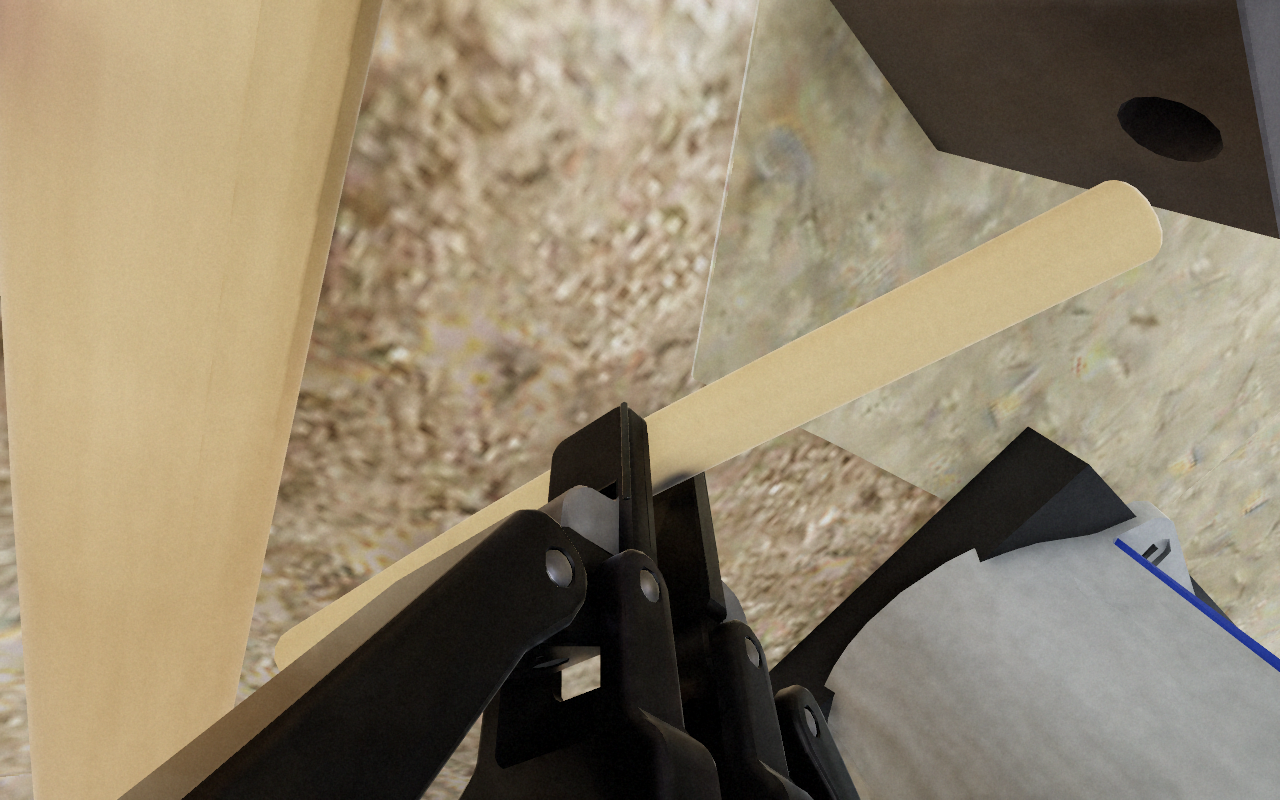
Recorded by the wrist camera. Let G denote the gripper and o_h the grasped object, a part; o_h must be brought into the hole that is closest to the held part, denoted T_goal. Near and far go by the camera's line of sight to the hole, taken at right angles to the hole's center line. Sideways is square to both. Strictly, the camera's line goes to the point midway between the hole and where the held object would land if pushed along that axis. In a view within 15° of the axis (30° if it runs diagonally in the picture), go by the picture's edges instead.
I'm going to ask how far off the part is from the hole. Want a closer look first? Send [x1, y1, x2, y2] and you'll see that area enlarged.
[640, 0, 1280, 640]
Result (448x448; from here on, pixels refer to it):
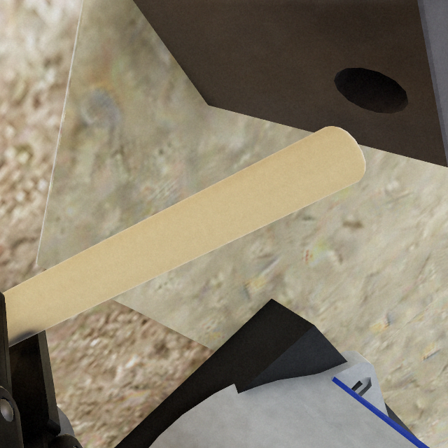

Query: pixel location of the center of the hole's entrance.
(369, 91)

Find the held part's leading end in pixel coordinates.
(349, 150)

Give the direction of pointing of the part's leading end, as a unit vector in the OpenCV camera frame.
[0.79, -0.46, -0.41]

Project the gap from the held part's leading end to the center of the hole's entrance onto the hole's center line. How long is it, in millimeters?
13.5 mm

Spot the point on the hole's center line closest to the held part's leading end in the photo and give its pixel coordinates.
(322, 143)

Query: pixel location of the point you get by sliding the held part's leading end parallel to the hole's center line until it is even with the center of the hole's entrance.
(400, 95)

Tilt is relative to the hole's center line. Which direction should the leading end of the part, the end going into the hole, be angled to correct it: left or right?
left

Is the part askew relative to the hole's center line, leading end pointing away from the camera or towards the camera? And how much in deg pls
towards, 2°

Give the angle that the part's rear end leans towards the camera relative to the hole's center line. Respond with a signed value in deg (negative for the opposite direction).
-2

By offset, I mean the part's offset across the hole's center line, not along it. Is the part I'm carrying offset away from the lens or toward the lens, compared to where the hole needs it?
It's offset toward the lens.

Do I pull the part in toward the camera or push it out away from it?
Push it out away from the camera, 3.3 mm.
